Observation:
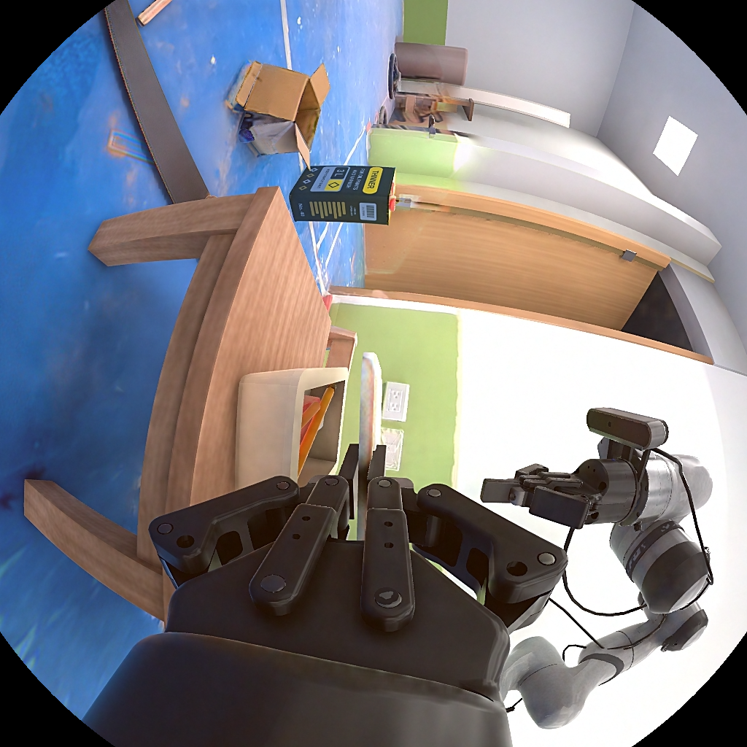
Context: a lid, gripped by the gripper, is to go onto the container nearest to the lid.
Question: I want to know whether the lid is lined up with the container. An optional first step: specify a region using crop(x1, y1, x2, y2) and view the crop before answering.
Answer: crop(150, 240, 590, 680)
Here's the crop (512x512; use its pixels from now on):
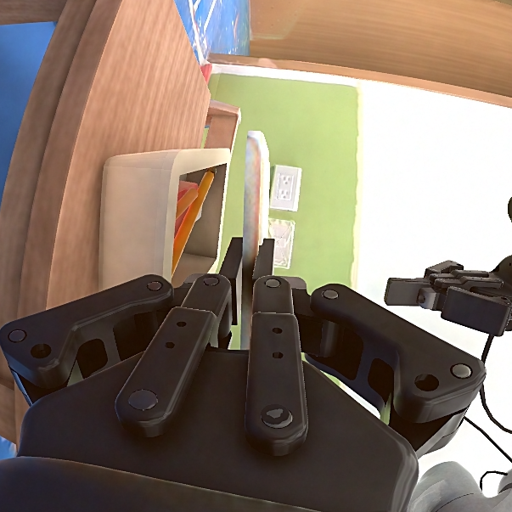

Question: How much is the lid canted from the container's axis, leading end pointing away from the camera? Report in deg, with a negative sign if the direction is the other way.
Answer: -1

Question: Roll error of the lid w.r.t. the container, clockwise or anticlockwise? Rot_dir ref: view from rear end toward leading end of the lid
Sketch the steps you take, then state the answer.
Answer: Across its leading end, its midline runs from [251, 324] to [257, 142]
Matched to the container, that would run from [251, 322] to [256, 142]
So it's rolled about 4° clockwise
So: Clockwise

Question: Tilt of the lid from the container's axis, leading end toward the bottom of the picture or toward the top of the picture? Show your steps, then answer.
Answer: Leading end at [254, 237]
10 mm back along its center line: [270, 238]
If it were straight, that would be at [269, 240]
The difference has a component of 1.5 px toward the top of the picture
At about 1.58 px/mm, that's 1.5 / 1.58 = 0.9 mm
Its rear end leans asin(0.9 / 10) = 5° that way, so its leading end points toward the bottom of the picture
So: Down

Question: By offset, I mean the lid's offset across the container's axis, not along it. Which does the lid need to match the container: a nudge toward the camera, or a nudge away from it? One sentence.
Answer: It needs a nudge away from the camera.

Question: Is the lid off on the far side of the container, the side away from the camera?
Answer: No

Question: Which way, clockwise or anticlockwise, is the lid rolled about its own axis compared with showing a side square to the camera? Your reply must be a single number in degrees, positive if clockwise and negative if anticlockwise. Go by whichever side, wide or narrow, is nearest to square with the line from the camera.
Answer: -11

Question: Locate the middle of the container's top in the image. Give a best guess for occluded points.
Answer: [203, 229]

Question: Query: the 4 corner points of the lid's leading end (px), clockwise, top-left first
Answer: [246, 125], [262, 150], [257, 284], [239, 401]

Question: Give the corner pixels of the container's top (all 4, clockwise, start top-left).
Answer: [172, 149], [231, 147], [218, 266], [159, 365]

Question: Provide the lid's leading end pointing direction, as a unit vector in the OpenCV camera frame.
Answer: [-1.00, -0.03, 0.04]

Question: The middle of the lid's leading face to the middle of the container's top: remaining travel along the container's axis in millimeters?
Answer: 36.9 mm

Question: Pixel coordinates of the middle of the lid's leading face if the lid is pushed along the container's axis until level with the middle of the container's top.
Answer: [197, 229]
